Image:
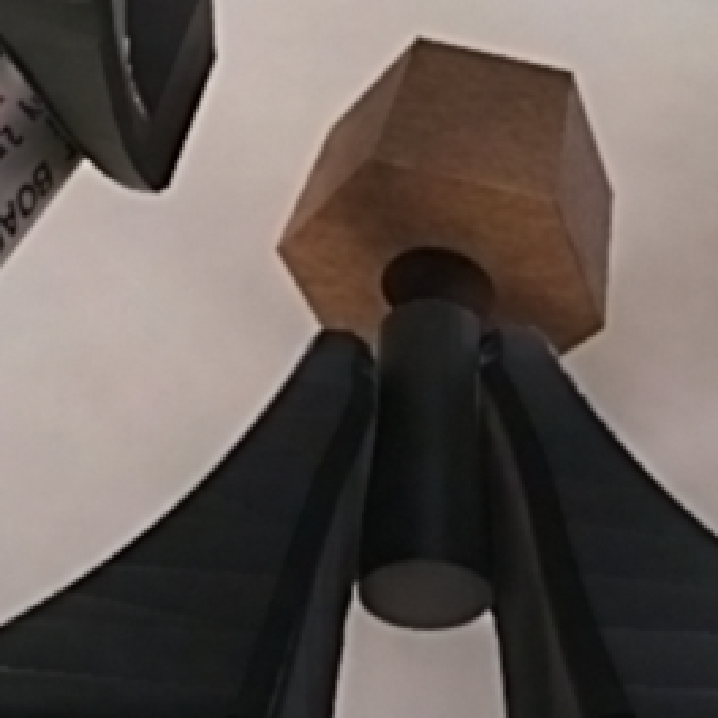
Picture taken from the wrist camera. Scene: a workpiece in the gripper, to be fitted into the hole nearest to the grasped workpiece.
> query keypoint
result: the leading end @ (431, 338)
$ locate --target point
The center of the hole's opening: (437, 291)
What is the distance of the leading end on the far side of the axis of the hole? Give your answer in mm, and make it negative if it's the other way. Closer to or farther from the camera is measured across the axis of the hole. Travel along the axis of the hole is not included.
-6

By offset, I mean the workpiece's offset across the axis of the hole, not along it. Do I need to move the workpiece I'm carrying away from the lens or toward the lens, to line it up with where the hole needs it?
I need to move it away from the lens.

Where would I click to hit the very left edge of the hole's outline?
(381, 277)

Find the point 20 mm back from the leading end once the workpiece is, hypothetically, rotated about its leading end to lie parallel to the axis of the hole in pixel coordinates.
(399, 465)

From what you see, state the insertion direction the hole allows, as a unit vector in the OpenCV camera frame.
[0.19, -0.62, 0.76]

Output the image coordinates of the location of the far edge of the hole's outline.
(428, 330)

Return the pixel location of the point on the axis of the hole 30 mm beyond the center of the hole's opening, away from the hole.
(395, 462)

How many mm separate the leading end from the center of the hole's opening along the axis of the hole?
14 mm

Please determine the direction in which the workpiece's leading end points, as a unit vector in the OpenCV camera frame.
[0.03, -0.64, 0.77]

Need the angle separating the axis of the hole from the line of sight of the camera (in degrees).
44.7

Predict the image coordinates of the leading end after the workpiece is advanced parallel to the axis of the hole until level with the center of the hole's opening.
(449, 264)

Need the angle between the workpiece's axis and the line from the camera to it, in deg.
47.2

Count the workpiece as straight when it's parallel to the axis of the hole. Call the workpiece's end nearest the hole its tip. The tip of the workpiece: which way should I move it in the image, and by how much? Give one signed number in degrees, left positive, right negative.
-9.2°
